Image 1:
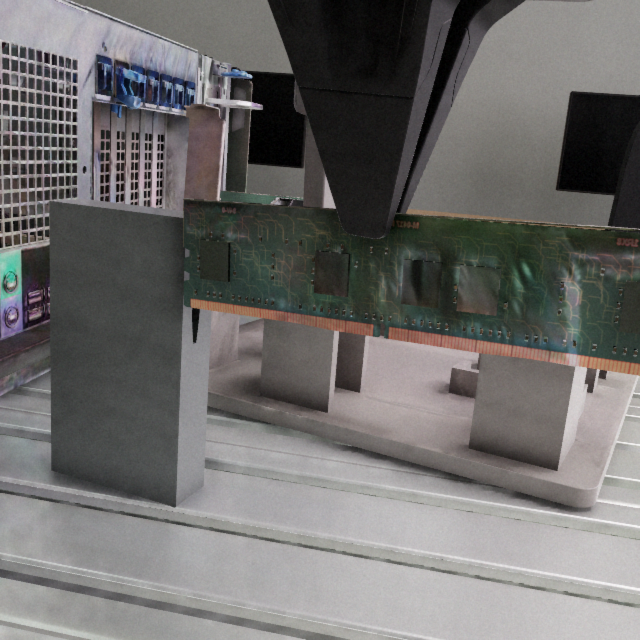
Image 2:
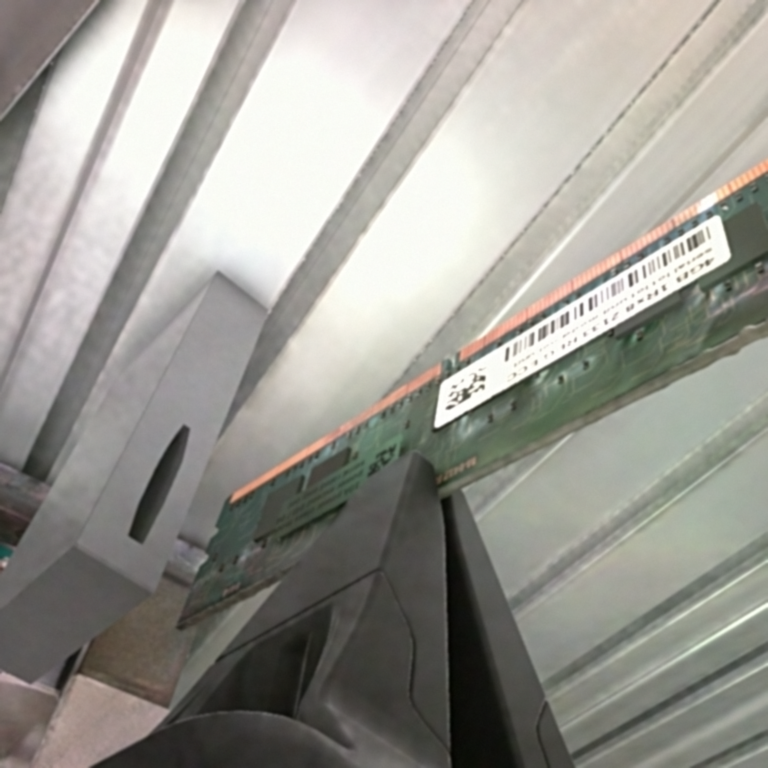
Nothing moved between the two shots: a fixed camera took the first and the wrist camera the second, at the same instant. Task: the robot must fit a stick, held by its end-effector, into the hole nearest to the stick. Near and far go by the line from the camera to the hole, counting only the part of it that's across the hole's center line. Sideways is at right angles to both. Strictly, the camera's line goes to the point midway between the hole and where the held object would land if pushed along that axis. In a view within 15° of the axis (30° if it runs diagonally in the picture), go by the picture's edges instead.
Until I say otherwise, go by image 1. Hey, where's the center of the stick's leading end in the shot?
[184, 253]
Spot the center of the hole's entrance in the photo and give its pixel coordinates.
[196, 293]
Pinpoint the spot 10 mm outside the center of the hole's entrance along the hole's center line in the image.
[225, 297]
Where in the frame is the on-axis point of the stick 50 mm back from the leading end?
[344, 270]
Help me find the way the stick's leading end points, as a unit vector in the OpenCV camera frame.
[-0.90, -0.13, 0.42]
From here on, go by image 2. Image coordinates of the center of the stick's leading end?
[204, 560]
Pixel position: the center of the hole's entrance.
[162, 479]
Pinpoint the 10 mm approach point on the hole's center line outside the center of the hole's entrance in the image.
[190, 455]
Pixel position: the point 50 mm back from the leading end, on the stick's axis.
[392, 452]
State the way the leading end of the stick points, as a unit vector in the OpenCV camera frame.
[-0.71, 0.45, 0.54]
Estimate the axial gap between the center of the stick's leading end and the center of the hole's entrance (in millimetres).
3.5 mm
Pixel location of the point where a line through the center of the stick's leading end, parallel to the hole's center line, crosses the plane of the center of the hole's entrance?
[194, 567]
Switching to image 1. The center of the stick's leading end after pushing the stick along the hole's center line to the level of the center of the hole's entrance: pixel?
[174, 251]
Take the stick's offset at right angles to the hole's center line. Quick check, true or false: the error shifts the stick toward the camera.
True
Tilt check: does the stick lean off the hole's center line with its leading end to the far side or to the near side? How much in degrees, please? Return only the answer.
far side, 4°
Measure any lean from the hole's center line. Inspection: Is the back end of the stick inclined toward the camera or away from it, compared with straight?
The back end is inclined 4° toward the camera.
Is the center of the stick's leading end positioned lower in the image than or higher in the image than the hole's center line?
higher
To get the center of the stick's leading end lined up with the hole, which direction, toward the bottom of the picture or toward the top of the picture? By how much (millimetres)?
down, 11.1 mm
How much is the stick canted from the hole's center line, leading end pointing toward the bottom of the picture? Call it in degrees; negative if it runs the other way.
+2
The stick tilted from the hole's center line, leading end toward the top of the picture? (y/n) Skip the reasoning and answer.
no
